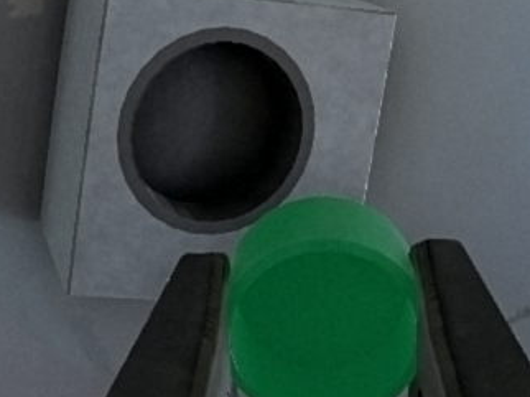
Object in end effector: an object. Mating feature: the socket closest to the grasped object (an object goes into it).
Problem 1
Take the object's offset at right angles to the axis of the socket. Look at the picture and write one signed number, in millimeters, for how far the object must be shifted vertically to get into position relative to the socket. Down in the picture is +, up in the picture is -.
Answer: -11.5 mm
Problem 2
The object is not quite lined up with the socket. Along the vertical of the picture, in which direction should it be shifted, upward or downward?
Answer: Upward
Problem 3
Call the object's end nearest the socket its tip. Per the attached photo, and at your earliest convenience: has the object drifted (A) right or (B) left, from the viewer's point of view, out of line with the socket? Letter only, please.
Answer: A
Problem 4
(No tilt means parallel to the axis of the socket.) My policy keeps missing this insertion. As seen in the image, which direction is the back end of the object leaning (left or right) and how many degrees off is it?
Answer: Left, 22 degrees
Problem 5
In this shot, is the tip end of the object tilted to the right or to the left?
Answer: It's tilted to the right.
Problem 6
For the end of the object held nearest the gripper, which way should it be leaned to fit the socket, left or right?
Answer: right
